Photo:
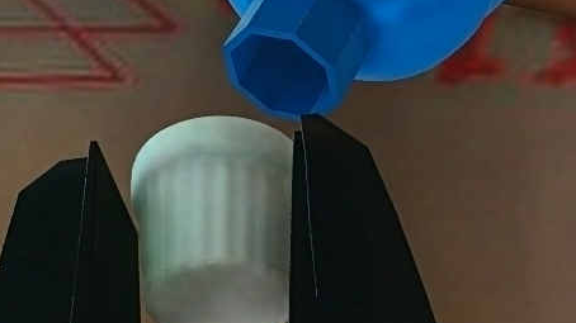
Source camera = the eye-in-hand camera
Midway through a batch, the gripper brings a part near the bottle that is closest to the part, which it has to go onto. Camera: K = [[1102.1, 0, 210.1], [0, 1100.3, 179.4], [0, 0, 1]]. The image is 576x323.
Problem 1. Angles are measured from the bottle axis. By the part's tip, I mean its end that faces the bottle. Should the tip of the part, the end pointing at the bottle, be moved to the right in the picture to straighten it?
Yes
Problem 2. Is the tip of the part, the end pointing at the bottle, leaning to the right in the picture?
No
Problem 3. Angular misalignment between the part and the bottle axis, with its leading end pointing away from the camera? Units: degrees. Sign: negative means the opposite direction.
13
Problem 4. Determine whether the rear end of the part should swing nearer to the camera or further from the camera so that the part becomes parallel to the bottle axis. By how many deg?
Further, 13 deg
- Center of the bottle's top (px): (280, 75)
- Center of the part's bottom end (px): (220, 173)
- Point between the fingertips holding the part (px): (211, 200)
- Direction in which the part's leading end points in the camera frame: [0.01, -0.75, 0.66]
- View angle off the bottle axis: 51 deg
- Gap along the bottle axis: 22 mm
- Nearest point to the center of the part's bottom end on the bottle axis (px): (221, 173)
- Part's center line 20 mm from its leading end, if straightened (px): (157, 278)
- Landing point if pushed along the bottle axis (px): (279, 75)
